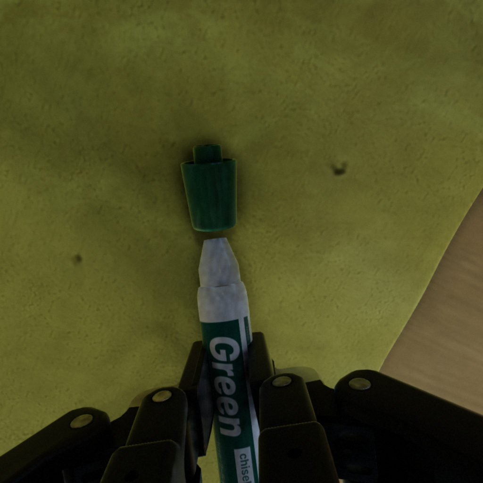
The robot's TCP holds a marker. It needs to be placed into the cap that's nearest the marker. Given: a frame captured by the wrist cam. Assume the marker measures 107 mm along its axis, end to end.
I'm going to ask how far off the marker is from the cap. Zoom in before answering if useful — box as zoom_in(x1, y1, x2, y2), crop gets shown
zoom_in(130, 160, 300, 330)
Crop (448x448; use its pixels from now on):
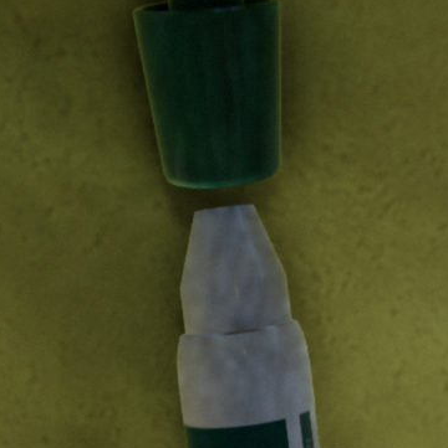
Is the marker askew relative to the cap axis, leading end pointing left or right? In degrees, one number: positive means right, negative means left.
-1.4
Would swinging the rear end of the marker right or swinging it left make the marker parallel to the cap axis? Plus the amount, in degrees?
left, 1.4°
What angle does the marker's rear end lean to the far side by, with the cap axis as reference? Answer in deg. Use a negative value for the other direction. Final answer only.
-19.6
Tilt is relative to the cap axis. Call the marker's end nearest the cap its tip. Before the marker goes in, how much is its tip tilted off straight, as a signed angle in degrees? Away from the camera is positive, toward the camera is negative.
+19.6°
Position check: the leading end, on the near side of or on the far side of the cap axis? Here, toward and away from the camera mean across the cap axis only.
near side
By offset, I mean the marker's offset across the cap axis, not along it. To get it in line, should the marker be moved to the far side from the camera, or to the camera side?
To the far side from the camera, 3.0 mm.
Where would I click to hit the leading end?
[224, 208]
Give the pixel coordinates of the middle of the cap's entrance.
[223, 172]
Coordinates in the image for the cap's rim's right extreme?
[276, 167]
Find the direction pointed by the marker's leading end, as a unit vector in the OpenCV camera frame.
[-0.12, -0.99, 0.03]
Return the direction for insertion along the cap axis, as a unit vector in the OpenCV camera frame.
[-0.07, -0.95, -0.31]
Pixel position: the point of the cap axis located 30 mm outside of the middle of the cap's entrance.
[242, 368]
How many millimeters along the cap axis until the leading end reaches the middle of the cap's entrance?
4.2 mm
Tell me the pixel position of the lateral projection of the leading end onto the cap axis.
[226, 201]
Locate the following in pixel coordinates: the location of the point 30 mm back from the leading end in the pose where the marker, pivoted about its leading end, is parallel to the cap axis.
[243, 403]
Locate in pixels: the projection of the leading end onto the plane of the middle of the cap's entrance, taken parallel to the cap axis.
[221, 178]
